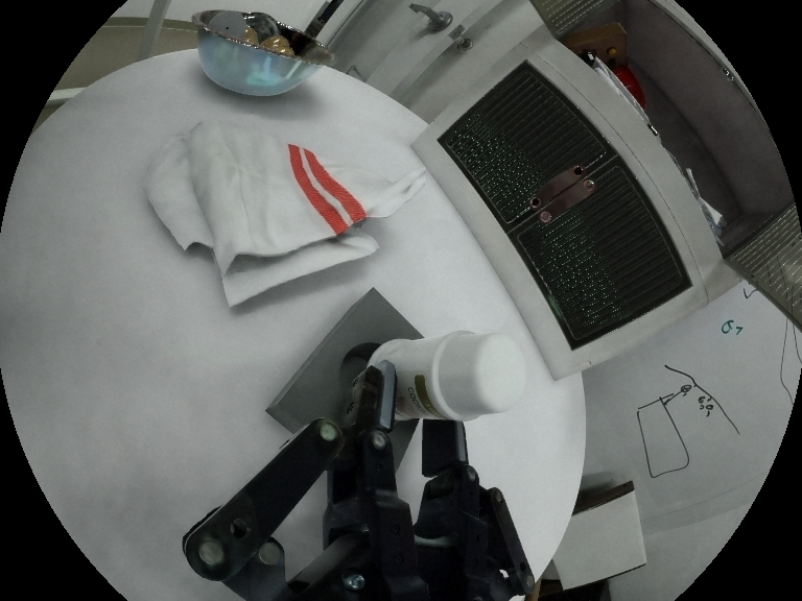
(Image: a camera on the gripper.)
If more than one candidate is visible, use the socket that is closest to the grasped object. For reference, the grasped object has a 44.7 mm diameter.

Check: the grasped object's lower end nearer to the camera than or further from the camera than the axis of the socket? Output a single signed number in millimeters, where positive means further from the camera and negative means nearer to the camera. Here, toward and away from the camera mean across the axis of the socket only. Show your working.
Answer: Leading end at [401, 379], socket at [378, 383]
Gap along the axis ≈ 9.9 mm
Pushed straight in, it lands at [390, 383]
Its miss has a component of 11.1 px further from the camera
Scale that way ≈ 1.39 px/mm
Offset = 11.1 / 1.39 = 8.0 mm
Final answer: 8.0
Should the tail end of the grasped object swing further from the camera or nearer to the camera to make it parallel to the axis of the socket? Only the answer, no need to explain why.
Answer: further
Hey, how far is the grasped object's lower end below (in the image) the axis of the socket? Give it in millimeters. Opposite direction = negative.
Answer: 2.8
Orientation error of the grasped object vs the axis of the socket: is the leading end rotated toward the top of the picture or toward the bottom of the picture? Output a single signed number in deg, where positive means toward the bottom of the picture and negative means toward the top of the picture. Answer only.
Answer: -10
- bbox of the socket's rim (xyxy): [338, 342, 412, 426]
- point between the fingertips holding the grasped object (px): [409, 391]
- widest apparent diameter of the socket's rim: 87 px
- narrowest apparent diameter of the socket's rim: 70 px
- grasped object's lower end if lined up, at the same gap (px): [389, 379]
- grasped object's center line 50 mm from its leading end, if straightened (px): [473, 348]
